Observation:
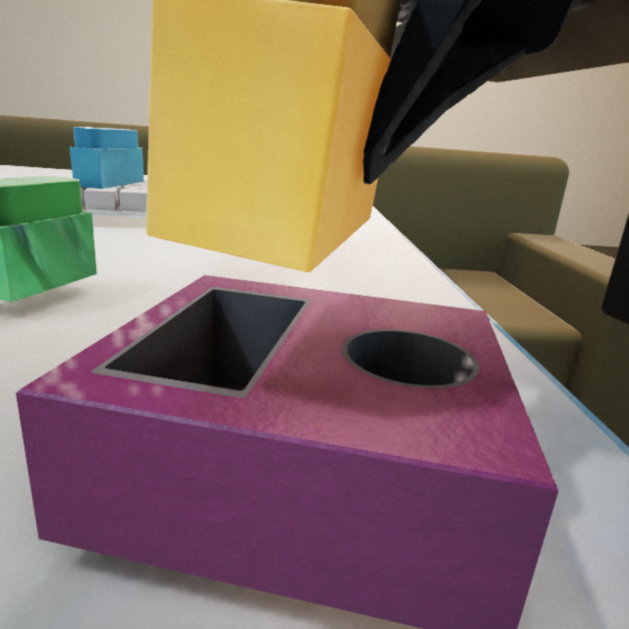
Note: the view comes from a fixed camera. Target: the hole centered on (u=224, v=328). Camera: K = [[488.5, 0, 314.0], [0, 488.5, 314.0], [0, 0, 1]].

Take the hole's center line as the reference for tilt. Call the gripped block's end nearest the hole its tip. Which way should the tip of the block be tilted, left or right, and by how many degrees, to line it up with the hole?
Right, 4 degrees
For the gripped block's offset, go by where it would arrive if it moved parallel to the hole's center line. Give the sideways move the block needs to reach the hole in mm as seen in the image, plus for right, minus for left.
-13.8 mm
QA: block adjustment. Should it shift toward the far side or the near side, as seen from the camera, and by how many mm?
Far side, 17.6 mm
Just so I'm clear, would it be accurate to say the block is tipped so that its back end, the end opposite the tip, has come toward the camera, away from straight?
Yes
